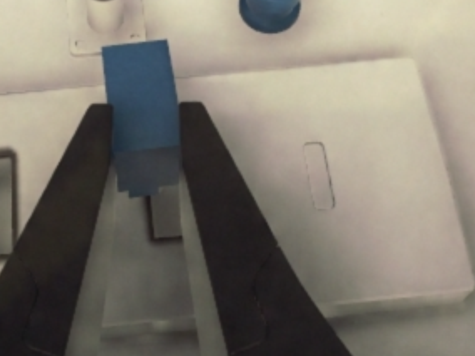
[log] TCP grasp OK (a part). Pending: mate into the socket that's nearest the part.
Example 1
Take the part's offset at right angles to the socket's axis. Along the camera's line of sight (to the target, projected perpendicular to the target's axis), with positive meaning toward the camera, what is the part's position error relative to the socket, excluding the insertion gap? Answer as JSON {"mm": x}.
{"mm": -5}

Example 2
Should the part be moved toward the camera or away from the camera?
toward the camera

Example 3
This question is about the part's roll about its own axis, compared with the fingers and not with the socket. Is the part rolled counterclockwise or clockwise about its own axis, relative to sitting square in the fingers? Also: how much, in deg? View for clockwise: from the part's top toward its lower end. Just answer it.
counterclockwise, 7°

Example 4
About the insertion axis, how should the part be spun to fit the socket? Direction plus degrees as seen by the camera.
CW 2°

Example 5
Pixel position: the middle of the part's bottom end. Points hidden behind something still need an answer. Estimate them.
[143, 155]

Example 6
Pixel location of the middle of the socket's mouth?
[177, 186]

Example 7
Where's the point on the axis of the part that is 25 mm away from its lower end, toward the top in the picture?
[141, 97]

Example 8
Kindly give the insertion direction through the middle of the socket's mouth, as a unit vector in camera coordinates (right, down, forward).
[0.00, 0.53, 0.85]

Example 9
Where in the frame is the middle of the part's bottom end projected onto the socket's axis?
[177, 178]

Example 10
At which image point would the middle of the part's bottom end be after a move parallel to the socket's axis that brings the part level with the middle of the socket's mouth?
[144, 164]

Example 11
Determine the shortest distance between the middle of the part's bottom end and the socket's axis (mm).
8 mm

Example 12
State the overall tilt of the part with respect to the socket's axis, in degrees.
1°
